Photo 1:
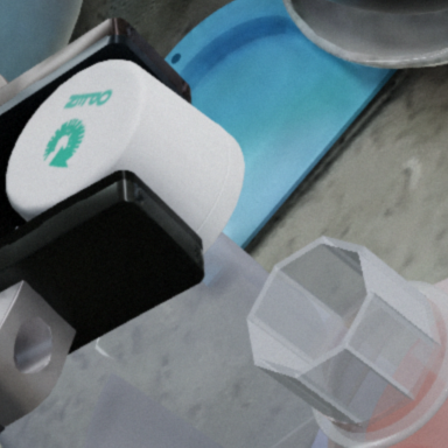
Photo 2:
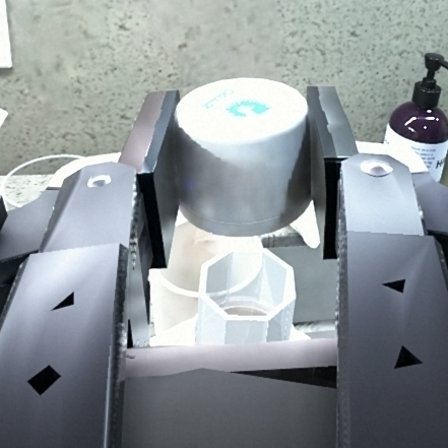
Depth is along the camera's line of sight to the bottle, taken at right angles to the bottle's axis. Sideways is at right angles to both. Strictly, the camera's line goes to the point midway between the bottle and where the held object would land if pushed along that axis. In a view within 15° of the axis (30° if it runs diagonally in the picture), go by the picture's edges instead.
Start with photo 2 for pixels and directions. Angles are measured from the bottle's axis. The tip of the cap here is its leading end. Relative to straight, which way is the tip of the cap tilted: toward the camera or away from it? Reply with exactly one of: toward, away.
away
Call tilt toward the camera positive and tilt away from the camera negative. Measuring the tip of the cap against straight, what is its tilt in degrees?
-2°
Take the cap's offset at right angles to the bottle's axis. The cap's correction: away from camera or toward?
Away from the camera.
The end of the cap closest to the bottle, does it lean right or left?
It leans right.
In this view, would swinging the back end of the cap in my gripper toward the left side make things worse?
Yes
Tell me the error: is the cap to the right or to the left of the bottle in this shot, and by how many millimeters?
To the left, 2.6 millimeters
